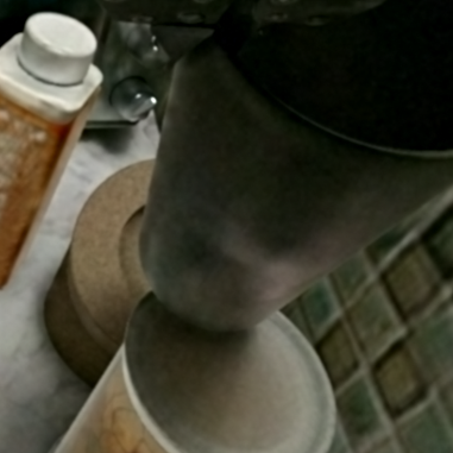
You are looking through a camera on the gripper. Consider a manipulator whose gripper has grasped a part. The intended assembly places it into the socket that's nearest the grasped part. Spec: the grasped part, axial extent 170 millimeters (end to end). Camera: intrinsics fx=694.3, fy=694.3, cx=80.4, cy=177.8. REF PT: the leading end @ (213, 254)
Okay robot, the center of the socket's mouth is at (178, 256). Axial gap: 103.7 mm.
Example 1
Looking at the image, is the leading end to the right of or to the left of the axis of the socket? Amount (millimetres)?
6.7 mm left
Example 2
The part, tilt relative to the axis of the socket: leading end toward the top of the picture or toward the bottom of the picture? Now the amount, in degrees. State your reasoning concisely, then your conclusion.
Leading end at (213, 254)
50 mm back along its center line: (243, 208)
If it were straight, that would be at (245, 219)
The difference has a component of 10.8 px toward the top of the picture
At about 2.42 px/mm, that's 10.8 / 2.42 = 4.5 mm
Its back end leans asin(4.5 / 50) = 5° that way, so its leading end points toward the bottom of the picture
Final answer: 5° down
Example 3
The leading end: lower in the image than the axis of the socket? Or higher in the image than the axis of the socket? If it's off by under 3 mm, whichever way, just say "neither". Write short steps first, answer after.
Leading end at (213, 254), socket at (178, 256)
Gap along the axis ≈ 103.7 mm
Pushed straight in, it lands at (170, 303)
Its miss has a component of 47.7 px toward the bottom of the picture
Scale that way ≈ 1.63 px/mm
Offset = 47.7 / 1.63 = 29.3 mm
Final answer: lower
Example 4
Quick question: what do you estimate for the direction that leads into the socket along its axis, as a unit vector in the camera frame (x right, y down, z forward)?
[-0.07, 0.38, 0.92]
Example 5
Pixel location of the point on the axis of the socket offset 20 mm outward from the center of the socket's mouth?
(185, 246)
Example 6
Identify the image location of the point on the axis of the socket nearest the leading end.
(222, 195)
